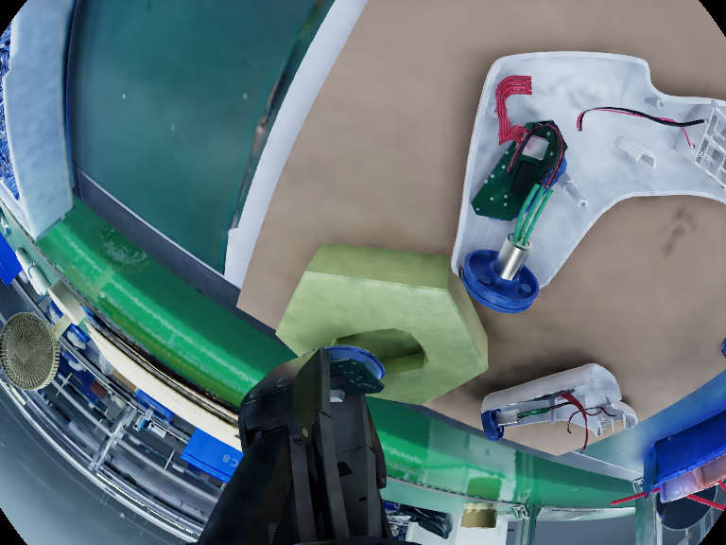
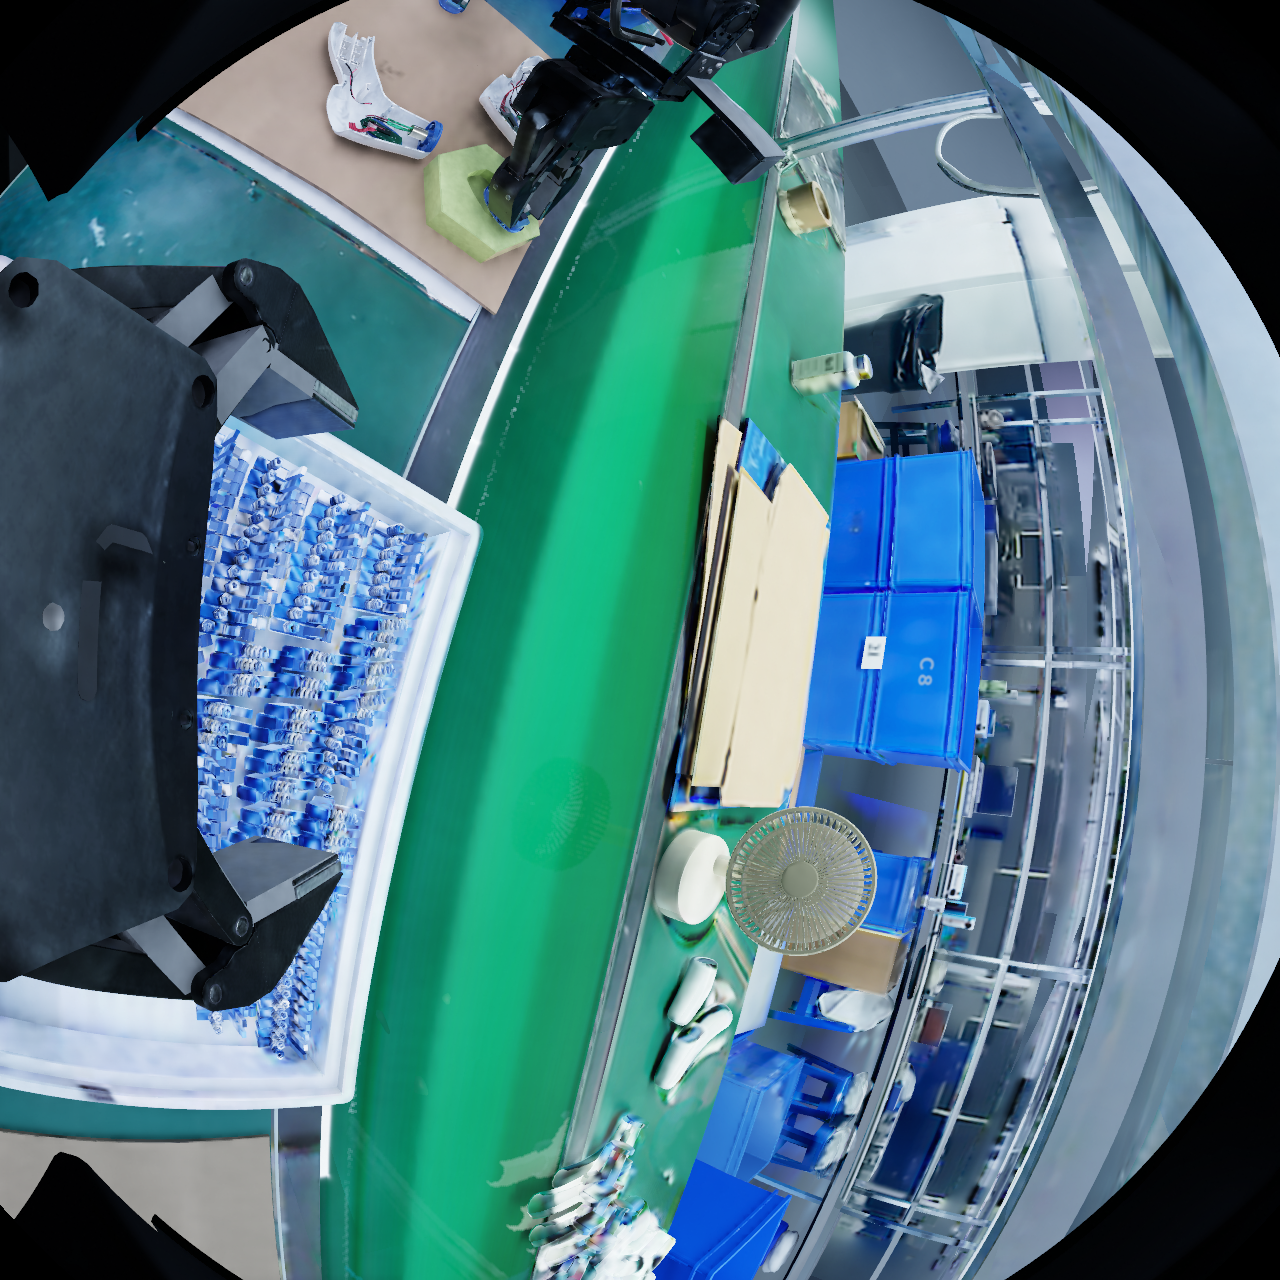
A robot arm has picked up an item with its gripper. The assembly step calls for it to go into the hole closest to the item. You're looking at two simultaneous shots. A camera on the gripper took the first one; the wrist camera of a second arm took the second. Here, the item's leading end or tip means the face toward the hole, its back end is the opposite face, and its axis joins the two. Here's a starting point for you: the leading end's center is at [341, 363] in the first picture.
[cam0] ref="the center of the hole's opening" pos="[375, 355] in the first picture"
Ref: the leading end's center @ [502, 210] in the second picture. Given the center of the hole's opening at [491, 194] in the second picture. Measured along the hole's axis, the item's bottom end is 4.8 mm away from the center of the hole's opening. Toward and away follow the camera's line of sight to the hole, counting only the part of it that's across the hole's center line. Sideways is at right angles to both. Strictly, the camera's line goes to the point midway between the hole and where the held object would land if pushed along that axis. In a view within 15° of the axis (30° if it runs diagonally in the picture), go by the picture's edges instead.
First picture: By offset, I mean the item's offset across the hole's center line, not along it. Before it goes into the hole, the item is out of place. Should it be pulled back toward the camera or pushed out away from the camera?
Pulled back
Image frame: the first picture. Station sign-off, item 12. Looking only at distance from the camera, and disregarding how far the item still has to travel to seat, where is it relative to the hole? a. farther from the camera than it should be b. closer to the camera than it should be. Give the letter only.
a
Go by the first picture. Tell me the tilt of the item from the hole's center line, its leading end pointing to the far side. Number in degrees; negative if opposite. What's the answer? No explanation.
1
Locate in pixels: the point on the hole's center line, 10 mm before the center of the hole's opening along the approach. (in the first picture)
[370, 371]
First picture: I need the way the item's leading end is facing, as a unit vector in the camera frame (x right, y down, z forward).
[0.25, -0.61, 0.75]
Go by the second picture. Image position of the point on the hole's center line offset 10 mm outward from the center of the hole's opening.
[499, 188]
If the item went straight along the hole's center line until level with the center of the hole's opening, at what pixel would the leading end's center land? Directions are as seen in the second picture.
[498, 212]
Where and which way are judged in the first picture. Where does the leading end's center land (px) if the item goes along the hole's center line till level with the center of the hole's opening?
[343, 355]
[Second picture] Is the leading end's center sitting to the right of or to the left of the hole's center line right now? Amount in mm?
right, 16.7 mm
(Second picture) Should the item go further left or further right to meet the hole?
left
